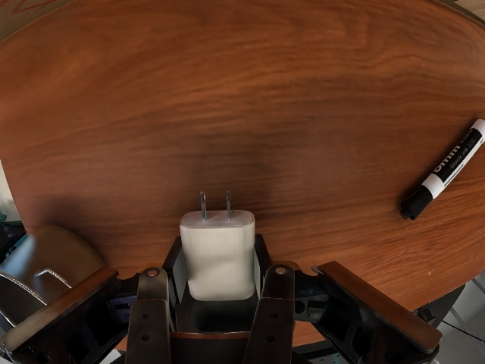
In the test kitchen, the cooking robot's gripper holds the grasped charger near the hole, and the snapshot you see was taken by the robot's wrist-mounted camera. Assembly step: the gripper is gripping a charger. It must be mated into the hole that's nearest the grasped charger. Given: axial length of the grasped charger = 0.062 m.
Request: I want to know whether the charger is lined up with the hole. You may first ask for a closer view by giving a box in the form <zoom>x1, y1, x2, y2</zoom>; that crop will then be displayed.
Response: <zoom>120, 130, 350, 360</zoom>
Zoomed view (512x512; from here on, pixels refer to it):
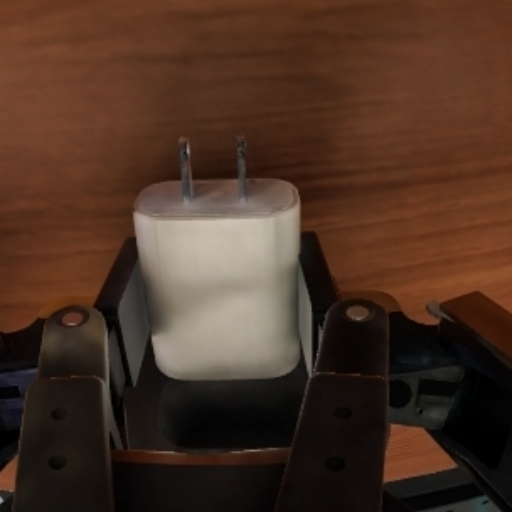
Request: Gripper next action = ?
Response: Swing the charger's back end 8° toward the camera, pivoting on its leading end. Move the charger 2.0 mm right and 16.2 mm toward the camera. Then push it straight in.
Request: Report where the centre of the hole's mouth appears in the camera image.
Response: (240, 405)
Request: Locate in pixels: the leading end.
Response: (227, 352)
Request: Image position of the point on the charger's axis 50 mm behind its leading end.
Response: (215, 184)
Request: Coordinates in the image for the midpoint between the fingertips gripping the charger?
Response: (224, 267)
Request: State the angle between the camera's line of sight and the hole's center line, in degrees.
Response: 37°
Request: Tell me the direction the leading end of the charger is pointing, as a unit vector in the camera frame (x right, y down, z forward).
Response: [0.02, 0.97, 0.24]
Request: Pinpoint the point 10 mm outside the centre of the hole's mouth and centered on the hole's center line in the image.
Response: (238, 381)
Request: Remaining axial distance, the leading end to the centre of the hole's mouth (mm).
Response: 3.6 mm
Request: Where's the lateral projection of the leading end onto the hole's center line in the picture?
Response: (240, 397)
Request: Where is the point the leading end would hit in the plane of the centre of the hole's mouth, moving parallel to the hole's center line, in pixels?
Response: (228, 361)
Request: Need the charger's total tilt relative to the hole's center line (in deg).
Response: 8°
